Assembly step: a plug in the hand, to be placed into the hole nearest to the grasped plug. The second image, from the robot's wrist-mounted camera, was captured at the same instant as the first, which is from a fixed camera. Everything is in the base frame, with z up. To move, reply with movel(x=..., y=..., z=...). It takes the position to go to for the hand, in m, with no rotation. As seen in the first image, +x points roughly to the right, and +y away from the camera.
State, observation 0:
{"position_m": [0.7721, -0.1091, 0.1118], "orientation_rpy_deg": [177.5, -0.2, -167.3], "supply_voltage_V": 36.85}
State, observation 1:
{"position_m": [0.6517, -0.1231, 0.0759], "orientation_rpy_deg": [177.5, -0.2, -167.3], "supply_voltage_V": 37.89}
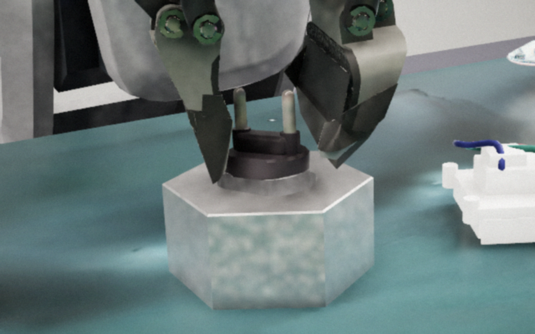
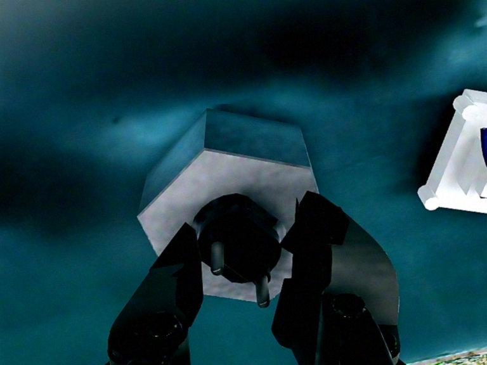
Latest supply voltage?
37.89 V

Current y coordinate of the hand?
-0.1231

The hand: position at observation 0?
[0.7721, -0.1091, 0.1118]

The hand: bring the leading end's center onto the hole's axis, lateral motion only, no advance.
movel(x=0.6515, y=-0.1231, z=0.0759)
